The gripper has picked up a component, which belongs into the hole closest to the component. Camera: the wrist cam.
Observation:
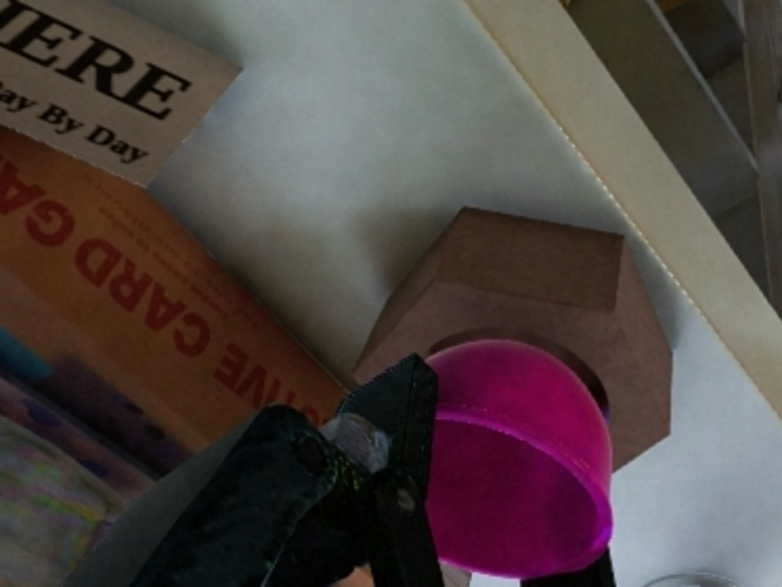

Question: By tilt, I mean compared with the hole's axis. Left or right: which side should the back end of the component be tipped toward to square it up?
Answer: Right

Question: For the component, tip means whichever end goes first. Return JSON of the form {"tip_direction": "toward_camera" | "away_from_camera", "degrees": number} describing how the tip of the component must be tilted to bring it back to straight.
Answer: {"tip_direction": "away_from_camera", "degrees": 3.8}

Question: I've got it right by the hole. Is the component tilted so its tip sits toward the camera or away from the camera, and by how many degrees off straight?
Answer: Tip toward the camera, 3.8°

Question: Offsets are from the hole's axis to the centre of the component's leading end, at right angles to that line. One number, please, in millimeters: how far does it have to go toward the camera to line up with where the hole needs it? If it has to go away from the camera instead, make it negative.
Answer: -21.2 mm

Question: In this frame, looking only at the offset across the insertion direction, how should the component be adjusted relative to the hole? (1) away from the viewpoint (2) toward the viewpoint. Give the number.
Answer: 1
